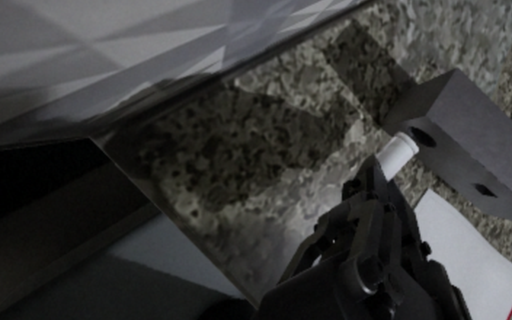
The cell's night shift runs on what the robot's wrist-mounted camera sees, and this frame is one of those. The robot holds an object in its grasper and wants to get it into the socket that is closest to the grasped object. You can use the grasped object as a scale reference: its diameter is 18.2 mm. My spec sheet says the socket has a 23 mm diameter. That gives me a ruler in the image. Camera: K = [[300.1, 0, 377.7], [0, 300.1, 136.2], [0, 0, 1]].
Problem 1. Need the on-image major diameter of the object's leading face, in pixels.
28 px
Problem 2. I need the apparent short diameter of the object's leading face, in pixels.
7 px
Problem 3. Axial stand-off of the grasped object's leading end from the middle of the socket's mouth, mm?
8 mm
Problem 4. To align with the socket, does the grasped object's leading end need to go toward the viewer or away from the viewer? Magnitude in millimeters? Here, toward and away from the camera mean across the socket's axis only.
Unclear from this view: somewhere between 2 mm toward and 10 mm away. I'd look again from closer, or from another side.
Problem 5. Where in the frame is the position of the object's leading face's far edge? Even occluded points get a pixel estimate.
[406, 144]
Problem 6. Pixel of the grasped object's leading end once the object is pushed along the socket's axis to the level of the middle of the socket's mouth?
[414, 131]
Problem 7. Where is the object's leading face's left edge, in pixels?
[397, 131]
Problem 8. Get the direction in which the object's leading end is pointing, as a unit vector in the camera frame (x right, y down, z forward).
[0.69, -0.70, 0.20]
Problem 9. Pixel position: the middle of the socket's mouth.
[421, 137]
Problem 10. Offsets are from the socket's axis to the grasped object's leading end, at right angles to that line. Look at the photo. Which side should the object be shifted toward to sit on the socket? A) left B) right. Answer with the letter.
B
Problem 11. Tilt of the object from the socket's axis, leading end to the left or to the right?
Right
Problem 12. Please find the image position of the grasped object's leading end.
[408, 141]
